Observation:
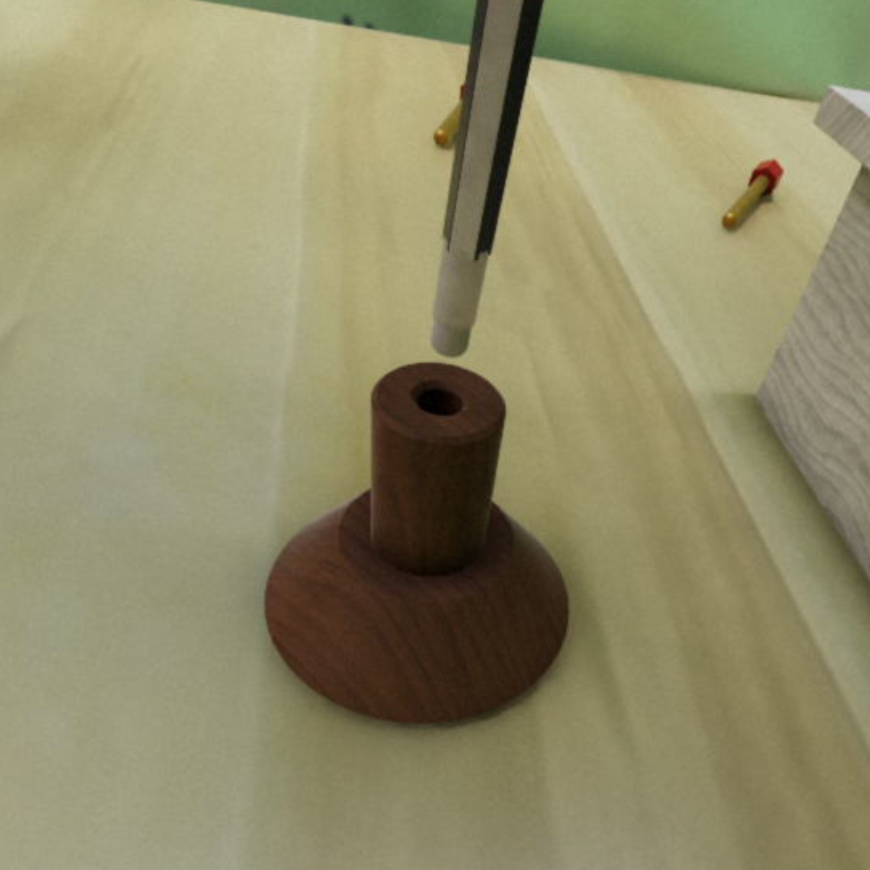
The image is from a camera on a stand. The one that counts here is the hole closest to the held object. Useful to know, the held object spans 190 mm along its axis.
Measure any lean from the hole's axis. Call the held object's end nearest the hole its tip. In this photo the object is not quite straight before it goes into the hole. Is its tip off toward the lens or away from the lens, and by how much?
Away from the lens, 7°
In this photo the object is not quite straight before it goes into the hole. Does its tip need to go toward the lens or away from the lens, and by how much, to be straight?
Toward the lens, 7°
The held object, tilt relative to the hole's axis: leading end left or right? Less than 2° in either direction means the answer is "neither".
left
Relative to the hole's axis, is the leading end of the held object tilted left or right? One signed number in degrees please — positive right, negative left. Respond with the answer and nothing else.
-4
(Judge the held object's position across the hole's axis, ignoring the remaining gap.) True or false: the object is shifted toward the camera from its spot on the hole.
True
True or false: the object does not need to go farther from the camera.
False
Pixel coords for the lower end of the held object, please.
[448, 347]
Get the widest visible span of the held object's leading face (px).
38 px
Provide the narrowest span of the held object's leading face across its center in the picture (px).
24 px
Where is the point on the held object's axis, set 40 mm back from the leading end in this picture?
[490, 111]
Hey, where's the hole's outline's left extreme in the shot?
[413, 394]
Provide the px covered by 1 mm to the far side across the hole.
3.0
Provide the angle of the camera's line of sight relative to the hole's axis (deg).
55°
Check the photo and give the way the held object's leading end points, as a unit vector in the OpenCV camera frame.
[-0.26, 0.57, 0.78]
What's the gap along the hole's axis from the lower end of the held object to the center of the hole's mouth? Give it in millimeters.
13 mm
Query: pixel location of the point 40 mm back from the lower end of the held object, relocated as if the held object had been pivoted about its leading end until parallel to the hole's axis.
[471, 93]
